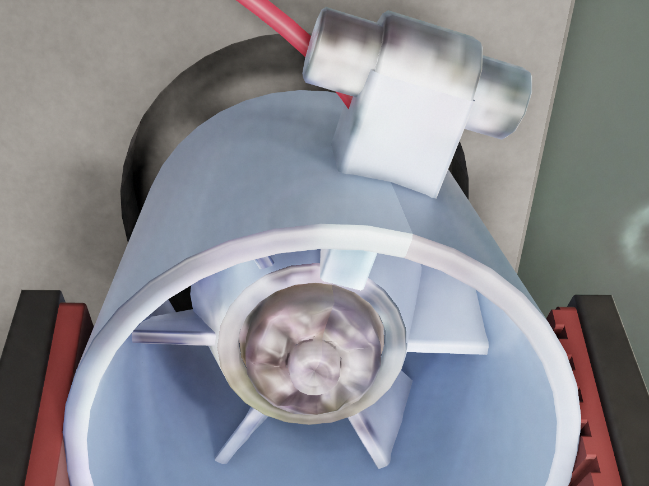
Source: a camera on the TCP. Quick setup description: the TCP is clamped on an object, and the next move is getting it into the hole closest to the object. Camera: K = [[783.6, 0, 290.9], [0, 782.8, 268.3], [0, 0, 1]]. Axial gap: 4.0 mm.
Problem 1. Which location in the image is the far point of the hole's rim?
(308, 354)
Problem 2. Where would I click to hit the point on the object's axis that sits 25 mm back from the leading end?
(310, 323)
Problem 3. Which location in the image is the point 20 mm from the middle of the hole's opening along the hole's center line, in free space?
(299, 262)
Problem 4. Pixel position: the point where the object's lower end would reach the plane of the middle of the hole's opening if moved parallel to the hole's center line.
(302, 240)
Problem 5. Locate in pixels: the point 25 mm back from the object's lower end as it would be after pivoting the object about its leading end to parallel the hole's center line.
(310, 326)
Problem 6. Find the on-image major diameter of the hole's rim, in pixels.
348
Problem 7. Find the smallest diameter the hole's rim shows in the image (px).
320
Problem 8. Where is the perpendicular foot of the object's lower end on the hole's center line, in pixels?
(296, 219)
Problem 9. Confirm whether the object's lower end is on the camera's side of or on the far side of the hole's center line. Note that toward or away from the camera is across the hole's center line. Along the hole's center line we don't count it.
far side
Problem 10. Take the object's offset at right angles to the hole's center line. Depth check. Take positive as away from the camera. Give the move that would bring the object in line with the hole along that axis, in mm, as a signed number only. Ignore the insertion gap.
-5.9
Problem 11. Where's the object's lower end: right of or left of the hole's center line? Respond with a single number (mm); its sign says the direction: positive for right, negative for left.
0.7
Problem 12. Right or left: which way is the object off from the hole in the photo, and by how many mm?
Right, 0.7 mm
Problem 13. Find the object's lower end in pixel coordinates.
(303, 250)
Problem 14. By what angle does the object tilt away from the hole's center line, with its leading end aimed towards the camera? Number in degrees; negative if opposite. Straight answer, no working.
-1
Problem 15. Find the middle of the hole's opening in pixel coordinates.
(295, 210)
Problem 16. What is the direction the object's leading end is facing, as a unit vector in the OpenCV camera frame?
[-0.03, -0.45, 0.89]
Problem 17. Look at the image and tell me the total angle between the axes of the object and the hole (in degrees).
1
